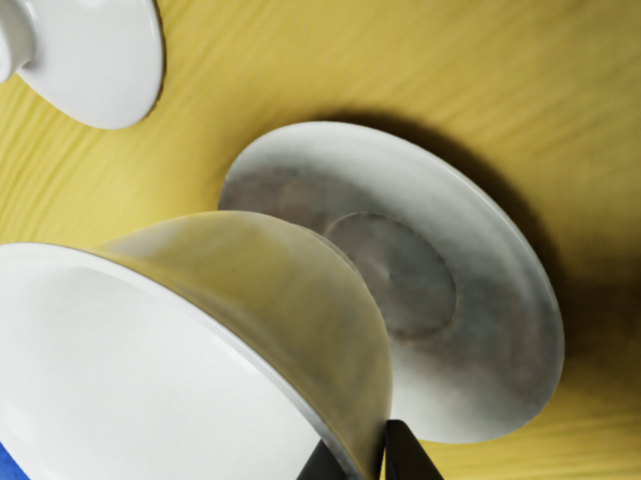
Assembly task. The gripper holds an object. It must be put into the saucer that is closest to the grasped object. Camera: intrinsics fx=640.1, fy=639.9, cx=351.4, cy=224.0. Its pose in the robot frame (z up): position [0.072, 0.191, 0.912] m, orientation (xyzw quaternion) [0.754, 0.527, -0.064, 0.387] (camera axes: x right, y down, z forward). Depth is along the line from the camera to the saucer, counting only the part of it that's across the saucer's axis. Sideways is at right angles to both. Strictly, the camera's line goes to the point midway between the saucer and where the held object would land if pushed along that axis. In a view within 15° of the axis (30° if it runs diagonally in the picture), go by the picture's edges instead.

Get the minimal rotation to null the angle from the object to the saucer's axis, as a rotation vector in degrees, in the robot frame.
[6, 0, 0]

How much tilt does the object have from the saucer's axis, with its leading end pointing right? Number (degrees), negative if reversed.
-3

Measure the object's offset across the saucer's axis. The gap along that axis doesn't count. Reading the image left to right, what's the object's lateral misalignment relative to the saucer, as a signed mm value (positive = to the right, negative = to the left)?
-13 mm

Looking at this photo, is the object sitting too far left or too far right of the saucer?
It's sitting too far left.

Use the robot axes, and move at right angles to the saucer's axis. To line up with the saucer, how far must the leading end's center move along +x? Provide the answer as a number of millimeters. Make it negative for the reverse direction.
12

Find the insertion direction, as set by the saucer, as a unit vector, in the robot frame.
[0.00, 0.00, -1.00]

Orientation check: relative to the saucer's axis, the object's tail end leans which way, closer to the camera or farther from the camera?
Closer

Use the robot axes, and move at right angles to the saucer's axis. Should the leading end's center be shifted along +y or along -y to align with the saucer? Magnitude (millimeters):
6 mm +y

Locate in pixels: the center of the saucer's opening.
(366, 301)

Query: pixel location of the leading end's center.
(300, 290)

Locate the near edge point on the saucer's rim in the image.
(466, 198)

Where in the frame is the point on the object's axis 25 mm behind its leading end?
(238, 362)

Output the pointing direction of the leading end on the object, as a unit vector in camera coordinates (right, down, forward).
[0.42, -0.50, 0.76]

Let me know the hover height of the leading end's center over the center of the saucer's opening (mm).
11

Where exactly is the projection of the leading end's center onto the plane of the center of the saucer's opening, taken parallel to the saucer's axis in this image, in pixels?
(325, 263)

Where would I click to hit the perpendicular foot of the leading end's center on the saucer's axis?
(343, 330)
